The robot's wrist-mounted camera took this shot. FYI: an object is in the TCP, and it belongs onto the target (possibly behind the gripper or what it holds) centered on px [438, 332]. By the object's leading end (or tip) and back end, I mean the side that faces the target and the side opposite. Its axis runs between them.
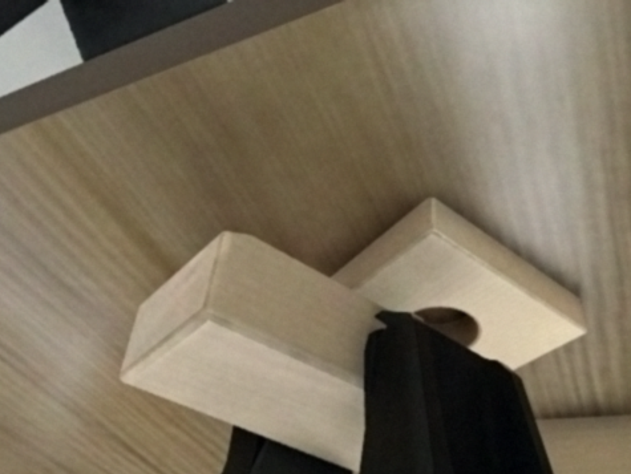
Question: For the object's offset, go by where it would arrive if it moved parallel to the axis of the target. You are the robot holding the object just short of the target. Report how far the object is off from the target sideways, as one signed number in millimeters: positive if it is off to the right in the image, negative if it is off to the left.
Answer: -21.3 mm
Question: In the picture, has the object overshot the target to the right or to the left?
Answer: It has overshot to the left.
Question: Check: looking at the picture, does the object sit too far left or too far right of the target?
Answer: Too far left
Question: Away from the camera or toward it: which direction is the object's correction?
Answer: Away from the camera.
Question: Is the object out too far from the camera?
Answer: No
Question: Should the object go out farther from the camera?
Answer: Yes
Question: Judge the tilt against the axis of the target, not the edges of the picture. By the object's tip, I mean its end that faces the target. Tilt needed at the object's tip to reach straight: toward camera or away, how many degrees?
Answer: Away, 5°
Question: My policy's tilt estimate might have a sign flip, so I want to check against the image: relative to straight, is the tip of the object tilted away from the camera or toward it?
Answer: The tip is tilted toward the camera.
